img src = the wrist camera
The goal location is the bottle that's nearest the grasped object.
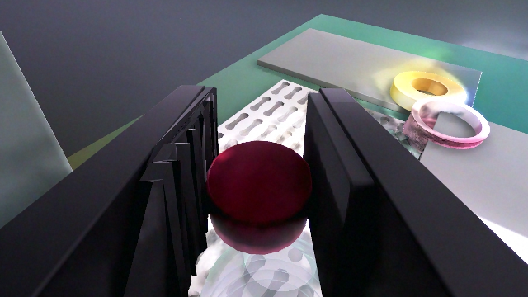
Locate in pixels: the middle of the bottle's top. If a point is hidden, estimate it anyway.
(280, 253)
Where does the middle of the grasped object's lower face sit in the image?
(259, 209)
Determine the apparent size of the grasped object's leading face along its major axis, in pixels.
97
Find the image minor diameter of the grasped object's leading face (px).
84
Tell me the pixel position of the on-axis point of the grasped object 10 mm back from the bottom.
(259, 186)
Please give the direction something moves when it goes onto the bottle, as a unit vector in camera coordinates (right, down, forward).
[-0.03, 0.75, 0.66]
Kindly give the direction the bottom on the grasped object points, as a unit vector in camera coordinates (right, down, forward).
[-0.02, 0.69, 0.72]
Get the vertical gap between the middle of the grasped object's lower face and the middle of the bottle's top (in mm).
18
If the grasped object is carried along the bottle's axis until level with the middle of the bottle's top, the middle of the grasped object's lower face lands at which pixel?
(257, 247)
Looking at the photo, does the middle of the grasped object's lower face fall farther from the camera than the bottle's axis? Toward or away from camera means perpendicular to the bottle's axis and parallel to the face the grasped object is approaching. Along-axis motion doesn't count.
Yes
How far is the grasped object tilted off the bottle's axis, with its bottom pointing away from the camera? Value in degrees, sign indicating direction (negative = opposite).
+5
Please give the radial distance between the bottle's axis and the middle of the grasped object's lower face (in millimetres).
7
